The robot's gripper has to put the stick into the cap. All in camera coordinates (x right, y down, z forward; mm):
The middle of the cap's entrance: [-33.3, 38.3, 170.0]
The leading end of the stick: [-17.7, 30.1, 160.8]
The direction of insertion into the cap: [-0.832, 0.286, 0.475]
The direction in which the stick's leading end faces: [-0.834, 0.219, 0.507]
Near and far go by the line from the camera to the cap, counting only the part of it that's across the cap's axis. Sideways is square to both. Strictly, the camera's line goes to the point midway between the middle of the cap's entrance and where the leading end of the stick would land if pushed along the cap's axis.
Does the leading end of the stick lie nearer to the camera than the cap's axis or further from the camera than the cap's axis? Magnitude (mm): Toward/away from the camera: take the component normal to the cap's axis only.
0 mm

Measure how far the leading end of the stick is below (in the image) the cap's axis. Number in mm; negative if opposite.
-3

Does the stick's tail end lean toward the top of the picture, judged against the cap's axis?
No

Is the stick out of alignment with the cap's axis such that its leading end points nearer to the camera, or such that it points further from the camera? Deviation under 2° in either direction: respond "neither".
neither
